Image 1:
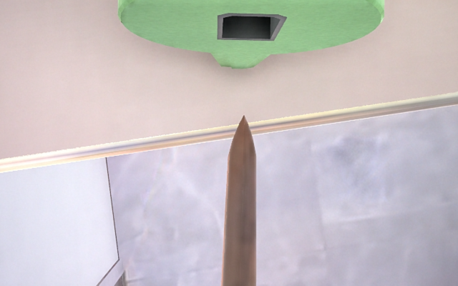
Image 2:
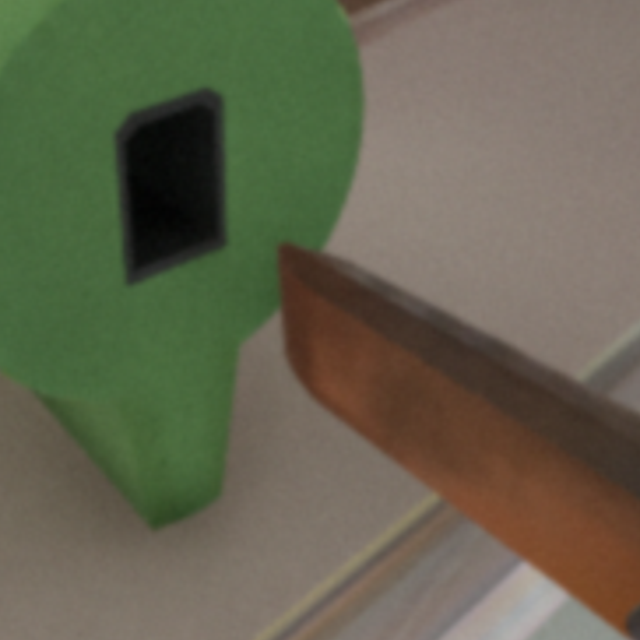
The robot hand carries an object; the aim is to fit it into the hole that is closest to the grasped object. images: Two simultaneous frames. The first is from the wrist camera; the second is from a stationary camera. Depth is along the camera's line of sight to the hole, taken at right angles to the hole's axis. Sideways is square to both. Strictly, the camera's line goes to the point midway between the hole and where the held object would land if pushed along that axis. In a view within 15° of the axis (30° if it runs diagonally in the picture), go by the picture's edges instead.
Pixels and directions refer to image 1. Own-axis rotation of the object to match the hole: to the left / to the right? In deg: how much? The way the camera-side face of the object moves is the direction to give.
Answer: 0 degrees

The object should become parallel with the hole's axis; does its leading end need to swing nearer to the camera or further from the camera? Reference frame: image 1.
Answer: nearer

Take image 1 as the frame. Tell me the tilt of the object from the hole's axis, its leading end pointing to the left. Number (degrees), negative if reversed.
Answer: -1

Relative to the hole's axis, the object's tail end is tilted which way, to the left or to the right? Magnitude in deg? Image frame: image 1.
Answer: left, 1 degree

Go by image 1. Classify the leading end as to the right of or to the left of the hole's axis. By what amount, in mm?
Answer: left, 1.1 mm

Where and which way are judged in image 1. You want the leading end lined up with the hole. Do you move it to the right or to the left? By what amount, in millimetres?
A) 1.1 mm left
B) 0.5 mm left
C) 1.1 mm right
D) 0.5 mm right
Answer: C

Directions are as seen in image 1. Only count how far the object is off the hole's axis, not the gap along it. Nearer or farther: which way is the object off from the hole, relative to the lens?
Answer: Farther

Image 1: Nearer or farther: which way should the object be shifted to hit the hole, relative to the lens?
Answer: Nearer
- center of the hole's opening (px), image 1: [249, 28]
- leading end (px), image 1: [242, 118]
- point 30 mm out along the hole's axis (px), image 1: [246, 175]
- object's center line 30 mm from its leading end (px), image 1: [238, 264]
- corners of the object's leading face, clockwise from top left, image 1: [240, 113], [248, 114], [243, 123], [237, 122]
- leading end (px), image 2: [280, 295]
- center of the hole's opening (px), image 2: [173, 186]
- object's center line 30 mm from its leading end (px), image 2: [549, 465]
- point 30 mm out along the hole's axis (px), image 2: [379, 331]
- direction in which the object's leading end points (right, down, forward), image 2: [-0.46, -0.31, 0.83]
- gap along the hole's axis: 18.3 mm
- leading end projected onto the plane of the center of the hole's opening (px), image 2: [167, 211]
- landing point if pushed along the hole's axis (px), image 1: [243, 31]

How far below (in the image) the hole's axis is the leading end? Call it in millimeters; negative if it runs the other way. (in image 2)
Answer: 2.5

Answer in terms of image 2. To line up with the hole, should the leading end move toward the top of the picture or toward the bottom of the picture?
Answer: up
